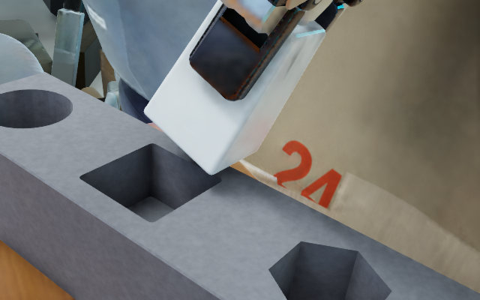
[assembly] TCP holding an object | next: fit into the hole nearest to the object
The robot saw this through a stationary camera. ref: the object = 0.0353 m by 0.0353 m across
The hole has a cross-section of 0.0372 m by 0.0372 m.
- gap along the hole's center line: 12.0 mm
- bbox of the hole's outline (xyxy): [77, 142, 223, 223]

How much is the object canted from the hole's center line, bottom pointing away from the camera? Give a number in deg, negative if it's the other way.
+6

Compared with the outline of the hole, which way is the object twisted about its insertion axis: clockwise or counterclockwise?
It's twisted counterclockwise.

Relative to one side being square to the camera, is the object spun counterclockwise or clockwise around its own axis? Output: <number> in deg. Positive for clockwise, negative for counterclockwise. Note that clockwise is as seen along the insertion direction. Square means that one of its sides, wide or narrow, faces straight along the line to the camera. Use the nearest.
+20
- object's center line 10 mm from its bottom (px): (214, 113)
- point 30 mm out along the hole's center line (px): (154, 104)

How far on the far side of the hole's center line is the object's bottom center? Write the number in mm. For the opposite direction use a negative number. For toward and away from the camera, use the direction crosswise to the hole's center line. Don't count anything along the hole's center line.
+14.9

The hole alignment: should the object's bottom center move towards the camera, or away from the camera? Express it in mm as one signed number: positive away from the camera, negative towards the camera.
-14.9
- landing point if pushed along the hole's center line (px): (199, 160)
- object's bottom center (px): (201, 133)
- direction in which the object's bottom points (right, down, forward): [-0.49, 0.71, 0.50]

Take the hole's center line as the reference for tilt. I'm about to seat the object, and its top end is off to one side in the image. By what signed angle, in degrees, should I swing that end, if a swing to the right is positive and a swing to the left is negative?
-23°
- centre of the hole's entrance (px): (152, 178)
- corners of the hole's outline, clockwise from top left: (77, 177), (152, 142), (223, 180), (151, 223)
